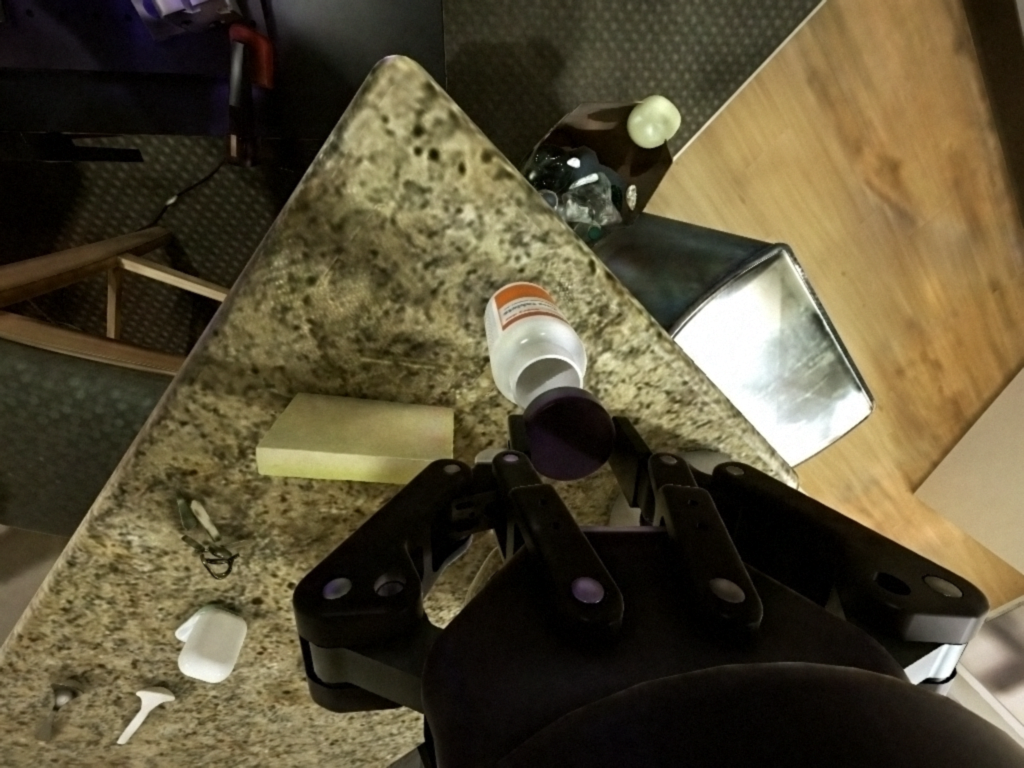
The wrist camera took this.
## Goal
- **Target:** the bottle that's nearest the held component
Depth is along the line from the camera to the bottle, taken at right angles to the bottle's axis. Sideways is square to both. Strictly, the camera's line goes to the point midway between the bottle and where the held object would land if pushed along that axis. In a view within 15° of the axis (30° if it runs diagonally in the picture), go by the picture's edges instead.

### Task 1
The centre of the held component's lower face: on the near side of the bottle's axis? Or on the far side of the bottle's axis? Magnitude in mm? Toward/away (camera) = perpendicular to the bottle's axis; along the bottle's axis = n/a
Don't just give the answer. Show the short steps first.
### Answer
Leading end at [563, 427], bottle at [547, 387]
Gap along the axis ≈ 18.2 mm
Pushed straight on, it lands at [555, 405]
Its miss has a component of 19.9 px to the far side
Scale that way ≈ 1.75 px/mm
Offset = 19.9 / 1.75 = 11.4 mm
=> far side, 11.4 mm
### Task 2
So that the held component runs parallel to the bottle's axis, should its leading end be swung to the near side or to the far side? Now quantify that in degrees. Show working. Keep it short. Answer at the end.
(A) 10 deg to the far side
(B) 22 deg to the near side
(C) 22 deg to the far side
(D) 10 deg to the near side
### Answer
If it were straight, the held component would be seen about 38° from end-on
It's seen about 28° from end-on
Its rear end leans 38 - 28 = 10° to the near side, so its leading end points to the far side
=> D
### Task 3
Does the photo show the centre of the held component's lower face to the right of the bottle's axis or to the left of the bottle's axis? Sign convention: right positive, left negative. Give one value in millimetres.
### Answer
0.0
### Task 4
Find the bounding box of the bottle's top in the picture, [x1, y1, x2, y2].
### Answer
[512, 354, 583, 417]
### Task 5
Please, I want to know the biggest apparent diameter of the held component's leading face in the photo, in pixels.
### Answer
89 px
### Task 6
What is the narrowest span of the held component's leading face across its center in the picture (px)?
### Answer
79 px
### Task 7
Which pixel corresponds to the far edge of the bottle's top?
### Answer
[558, 415]
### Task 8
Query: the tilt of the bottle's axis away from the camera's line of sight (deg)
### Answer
32 deg
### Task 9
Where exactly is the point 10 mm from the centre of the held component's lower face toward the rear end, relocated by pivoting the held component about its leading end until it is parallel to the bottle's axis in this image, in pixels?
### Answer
[569, 441]
